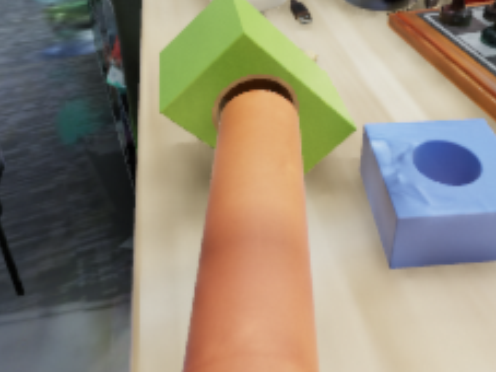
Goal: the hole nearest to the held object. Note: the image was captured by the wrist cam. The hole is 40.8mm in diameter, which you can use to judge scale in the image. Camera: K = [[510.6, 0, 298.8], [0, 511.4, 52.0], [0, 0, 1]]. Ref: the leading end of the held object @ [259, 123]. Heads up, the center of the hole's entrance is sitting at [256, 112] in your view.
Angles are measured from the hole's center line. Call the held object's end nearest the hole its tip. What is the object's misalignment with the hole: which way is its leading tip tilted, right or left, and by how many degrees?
Right, 10 degrees
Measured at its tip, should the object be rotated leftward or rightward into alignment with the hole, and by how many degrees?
Leftward, 10°
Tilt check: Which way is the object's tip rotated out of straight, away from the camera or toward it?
The tip is rotated 3° away from the camera.
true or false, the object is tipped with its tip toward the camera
false
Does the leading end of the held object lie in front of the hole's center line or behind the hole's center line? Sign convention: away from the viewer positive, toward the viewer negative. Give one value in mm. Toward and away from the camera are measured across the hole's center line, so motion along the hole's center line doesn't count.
-12
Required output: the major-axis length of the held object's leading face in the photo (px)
79
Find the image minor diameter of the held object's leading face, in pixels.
65
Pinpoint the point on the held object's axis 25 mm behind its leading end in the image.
[258, 158]
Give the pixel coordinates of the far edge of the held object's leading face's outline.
[267, 153]
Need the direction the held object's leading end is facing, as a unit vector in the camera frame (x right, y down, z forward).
[-0.05, -0.47, 0.88]
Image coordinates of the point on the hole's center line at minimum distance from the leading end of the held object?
[265, 143]
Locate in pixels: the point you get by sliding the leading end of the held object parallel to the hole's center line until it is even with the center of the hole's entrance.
[251, 93]
